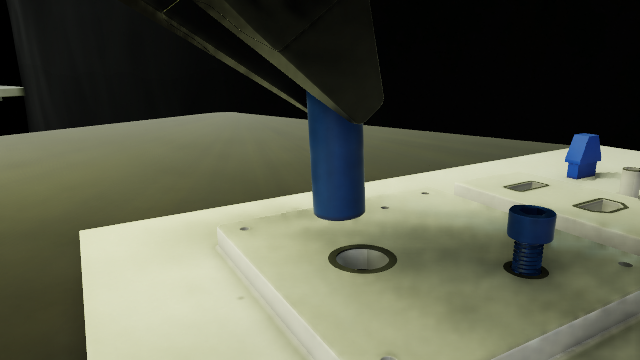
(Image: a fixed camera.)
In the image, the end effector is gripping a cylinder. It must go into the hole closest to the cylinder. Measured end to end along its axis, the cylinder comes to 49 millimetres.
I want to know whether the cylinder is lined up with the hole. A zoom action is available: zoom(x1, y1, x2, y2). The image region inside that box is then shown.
zoom(240, 50, 470, 280)
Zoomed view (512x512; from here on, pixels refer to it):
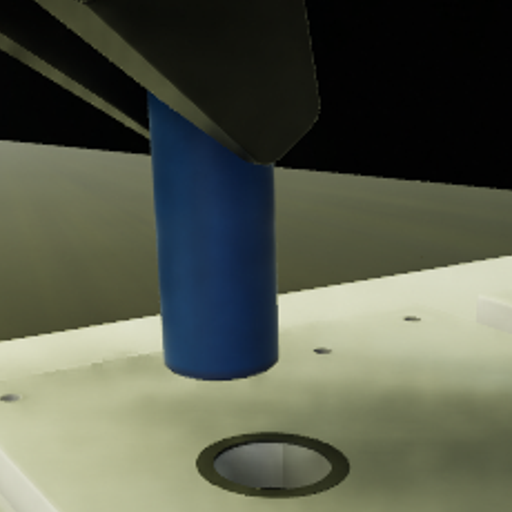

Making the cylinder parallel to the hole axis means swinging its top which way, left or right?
right

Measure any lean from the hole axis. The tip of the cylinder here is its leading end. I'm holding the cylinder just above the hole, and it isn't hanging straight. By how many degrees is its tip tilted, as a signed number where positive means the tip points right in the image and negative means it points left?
2°
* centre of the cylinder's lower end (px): [221, 361]
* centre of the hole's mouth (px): [272, 462]
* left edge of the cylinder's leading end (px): [163, 363]
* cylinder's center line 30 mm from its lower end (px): [212, 146]
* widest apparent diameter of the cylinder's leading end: 116 px
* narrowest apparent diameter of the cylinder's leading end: 39 px
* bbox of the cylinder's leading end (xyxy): [163, 342, 279, 382]
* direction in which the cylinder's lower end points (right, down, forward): [0.05, 0.96, 0.27]
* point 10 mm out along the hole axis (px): [272, 398]
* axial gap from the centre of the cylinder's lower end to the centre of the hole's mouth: 16 mm
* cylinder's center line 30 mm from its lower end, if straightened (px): [220, 145]
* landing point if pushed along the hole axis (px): [222, 468]
